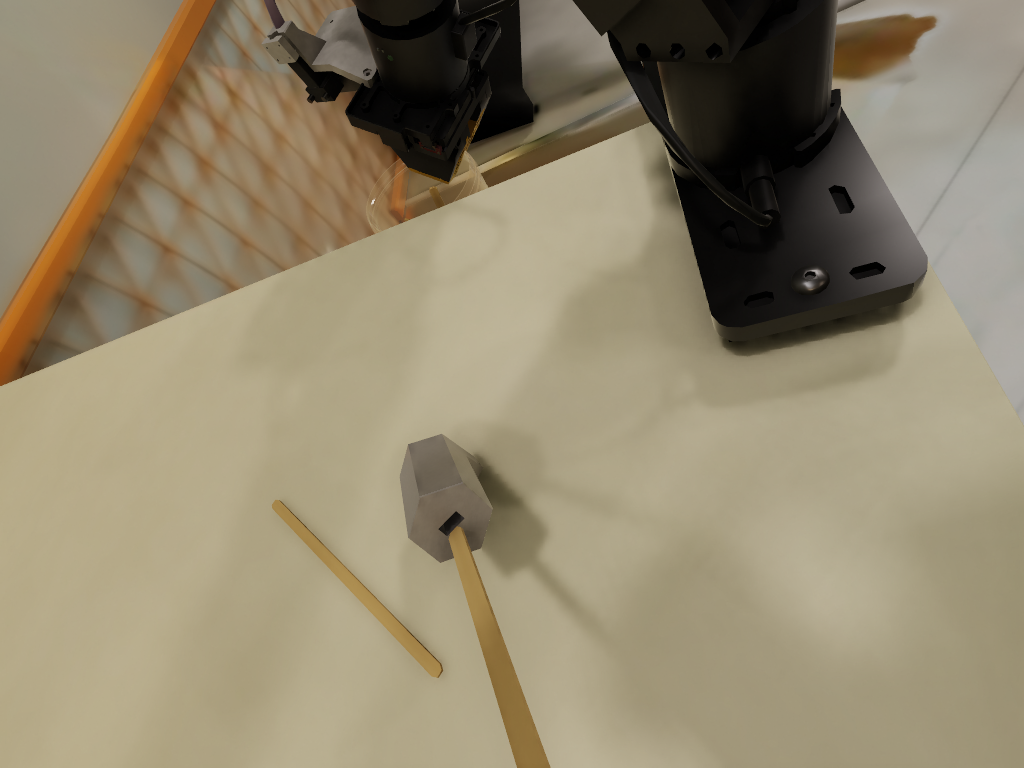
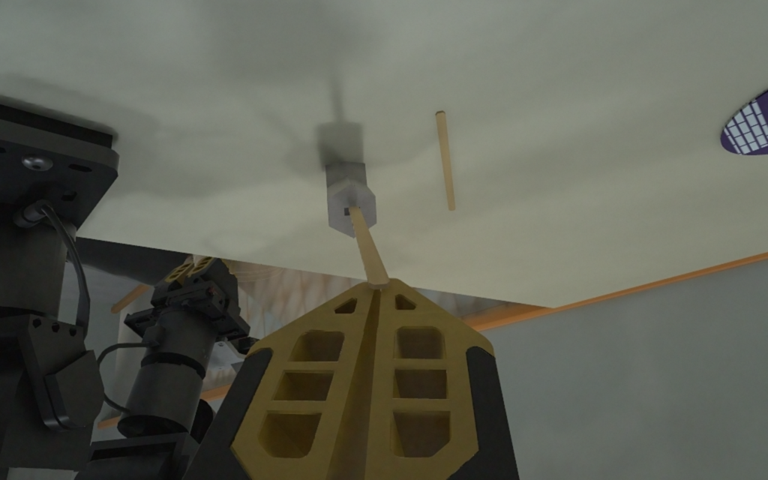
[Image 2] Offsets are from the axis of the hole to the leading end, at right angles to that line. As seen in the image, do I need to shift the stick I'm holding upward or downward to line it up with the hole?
downward
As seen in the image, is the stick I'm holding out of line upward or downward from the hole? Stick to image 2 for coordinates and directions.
upward
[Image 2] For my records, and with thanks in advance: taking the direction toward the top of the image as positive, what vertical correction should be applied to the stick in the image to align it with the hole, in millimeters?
-2.1 mm
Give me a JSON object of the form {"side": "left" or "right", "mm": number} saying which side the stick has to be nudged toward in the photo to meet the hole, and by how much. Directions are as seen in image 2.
{"side": "left", "mm": 0.7}
